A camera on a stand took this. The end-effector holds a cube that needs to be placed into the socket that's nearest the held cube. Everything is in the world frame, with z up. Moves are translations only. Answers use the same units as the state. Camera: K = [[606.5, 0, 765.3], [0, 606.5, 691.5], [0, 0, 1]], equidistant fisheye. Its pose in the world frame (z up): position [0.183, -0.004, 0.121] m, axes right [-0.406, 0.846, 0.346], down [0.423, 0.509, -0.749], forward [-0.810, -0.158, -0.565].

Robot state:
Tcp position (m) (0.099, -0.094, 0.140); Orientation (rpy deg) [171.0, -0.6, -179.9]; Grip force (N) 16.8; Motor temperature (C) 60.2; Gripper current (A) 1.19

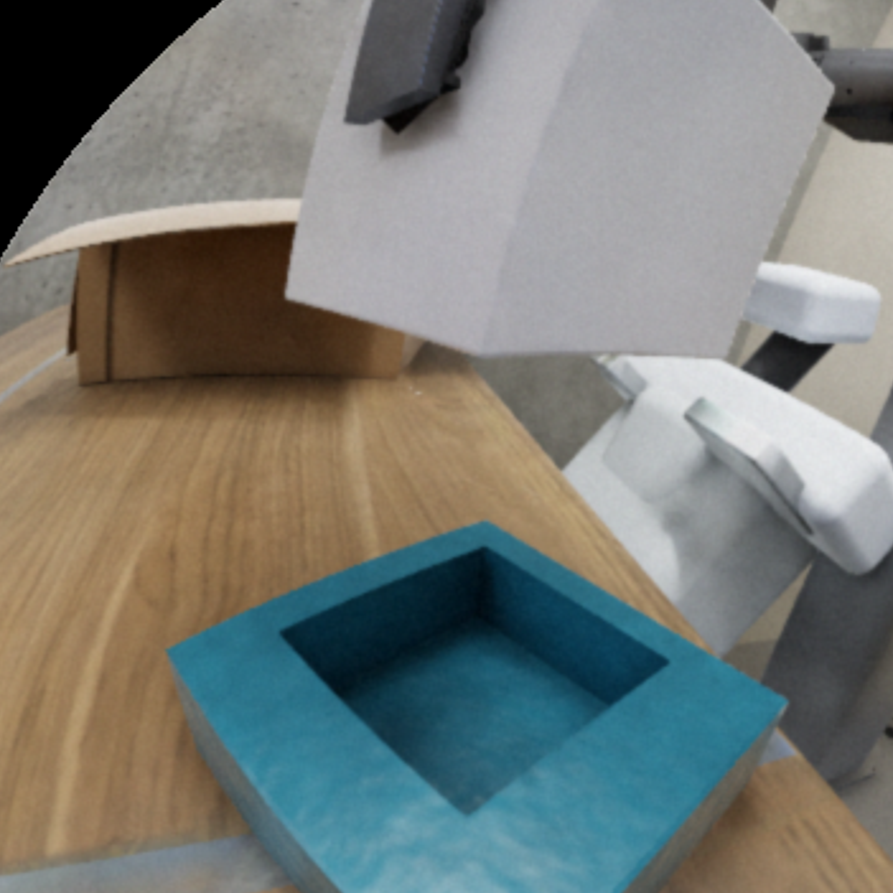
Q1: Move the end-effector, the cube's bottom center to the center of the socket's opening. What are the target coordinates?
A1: (0.101, -0.085, 0.067)
